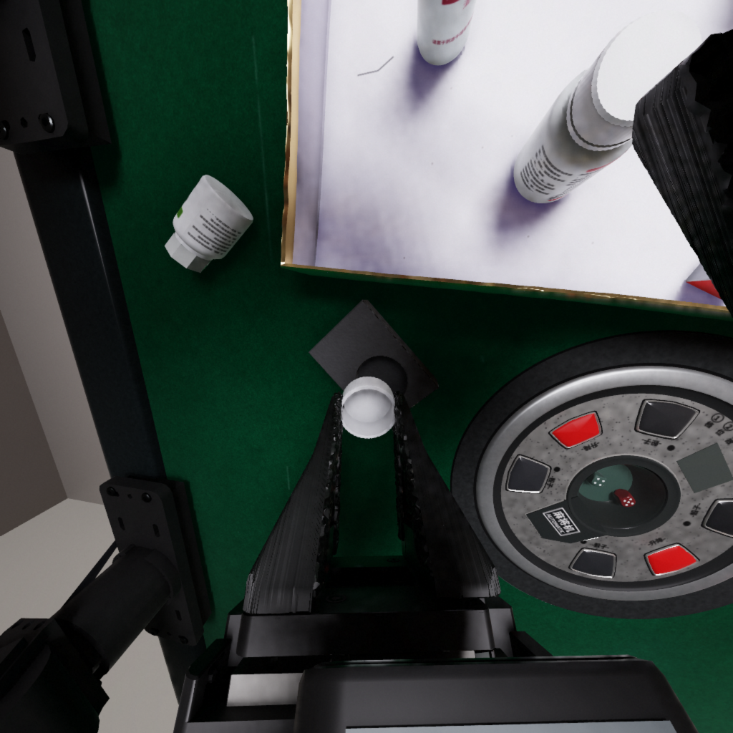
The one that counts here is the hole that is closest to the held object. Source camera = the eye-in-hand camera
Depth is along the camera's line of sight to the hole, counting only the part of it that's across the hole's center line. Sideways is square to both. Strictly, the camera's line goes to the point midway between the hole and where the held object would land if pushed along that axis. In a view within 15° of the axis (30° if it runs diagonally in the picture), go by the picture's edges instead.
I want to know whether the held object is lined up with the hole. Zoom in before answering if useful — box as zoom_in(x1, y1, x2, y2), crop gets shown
zoom_in(330, 310, 460, 440)
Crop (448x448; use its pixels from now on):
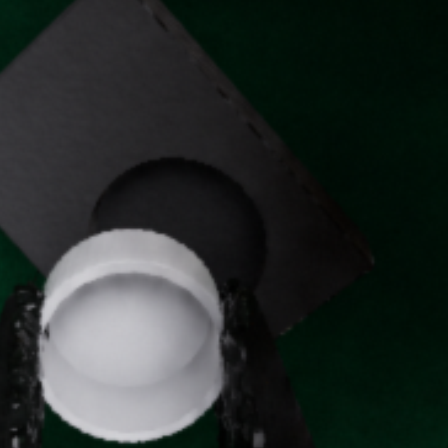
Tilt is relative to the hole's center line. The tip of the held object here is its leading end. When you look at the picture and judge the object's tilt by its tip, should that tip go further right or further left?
The tip should go further right.
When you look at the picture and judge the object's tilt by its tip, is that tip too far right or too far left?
The tip is too far left.
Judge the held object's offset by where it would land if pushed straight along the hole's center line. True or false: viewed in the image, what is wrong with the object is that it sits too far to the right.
False
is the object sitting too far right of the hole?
no
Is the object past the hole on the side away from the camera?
Yes
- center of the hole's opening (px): [175, 246]
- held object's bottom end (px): [129, 310]
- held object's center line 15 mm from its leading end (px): [130, 353]
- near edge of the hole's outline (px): [211, 166]
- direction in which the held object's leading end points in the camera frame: [0.00, -0.30, 0.95]
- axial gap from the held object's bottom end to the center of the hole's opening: 29.2 mm
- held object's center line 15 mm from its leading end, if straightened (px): [112, 347]
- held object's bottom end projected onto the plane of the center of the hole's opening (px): [155, 255]
